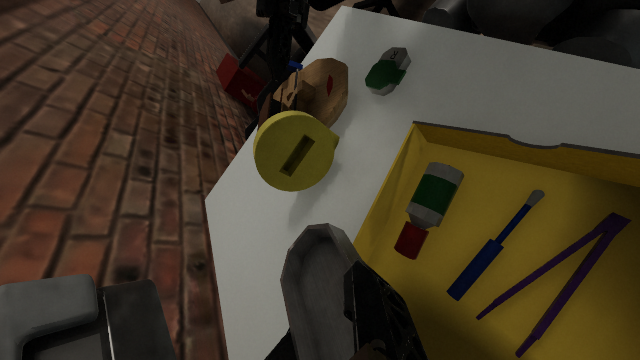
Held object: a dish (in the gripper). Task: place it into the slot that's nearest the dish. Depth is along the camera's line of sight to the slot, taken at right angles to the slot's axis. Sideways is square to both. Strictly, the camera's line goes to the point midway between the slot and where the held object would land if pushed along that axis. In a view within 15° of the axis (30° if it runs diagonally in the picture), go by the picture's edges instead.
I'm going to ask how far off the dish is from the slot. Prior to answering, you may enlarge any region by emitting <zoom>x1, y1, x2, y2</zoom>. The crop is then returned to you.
<zoom>120, 40, 440, 360</zoom>
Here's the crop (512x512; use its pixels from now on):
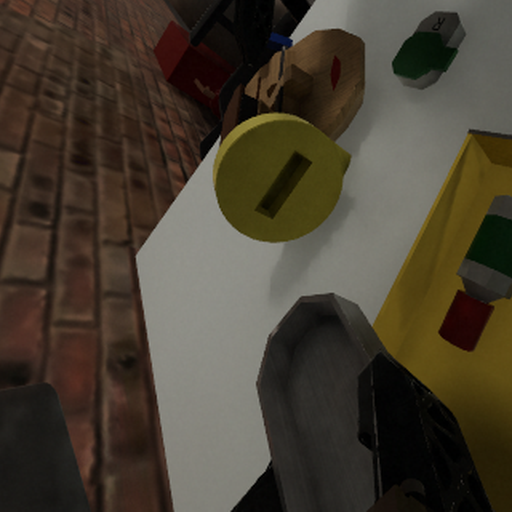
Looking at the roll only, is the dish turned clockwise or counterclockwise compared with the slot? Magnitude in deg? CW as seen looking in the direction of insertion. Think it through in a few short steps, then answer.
Across its leading end, its midline runs from [280, 341] to [315, 299]
Matched to the slot, that would run from [281, 341] to [314, 299]
So it's rolled about 2° clockwise
Final answer: 2° clockwise
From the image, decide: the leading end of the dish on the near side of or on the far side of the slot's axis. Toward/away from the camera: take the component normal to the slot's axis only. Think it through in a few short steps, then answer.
Leading end at [297, 320], slot at [283, 186]
Gap along the axis ≈ 146.3 mm
Pushed straight in, it lands at [250, 207]
Its miss has a component of 3.1 px to the far side
Scale that way ≈ 1.03 px/mm
Offset = 3.1 / 1.03 = 3.0 mm
Final answer: Far side
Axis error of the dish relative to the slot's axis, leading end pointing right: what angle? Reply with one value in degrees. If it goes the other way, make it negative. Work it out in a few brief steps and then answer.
Leading end at [297, 320]
50 mm back along its center line: [329, 404]
If it were straight, that would be at [331, 403]
The difference has a component of 1.8 px left
At about 2.45 px/mm, that's 1.8 / 2.45 = 0.7 mm
Its tail end leans asin(0.7 / 50) = 1° that way, so its leading end points right
Final answer: 1
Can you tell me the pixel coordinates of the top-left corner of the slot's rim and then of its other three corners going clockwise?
[295, 150], [312, 162], [272, 219], [254, 210]
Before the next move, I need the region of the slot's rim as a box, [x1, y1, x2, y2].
[254, 150, 312, 219]
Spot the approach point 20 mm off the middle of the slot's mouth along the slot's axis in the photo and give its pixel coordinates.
[289, 195]
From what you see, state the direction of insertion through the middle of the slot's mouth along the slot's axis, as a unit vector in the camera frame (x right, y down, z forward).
[-0.34, -0.45, 0.82]
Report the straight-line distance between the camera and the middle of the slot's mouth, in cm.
31.2 cm
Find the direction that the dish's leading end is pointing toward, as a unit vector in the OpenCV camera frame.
[-0.32, -0.46, 0.83]
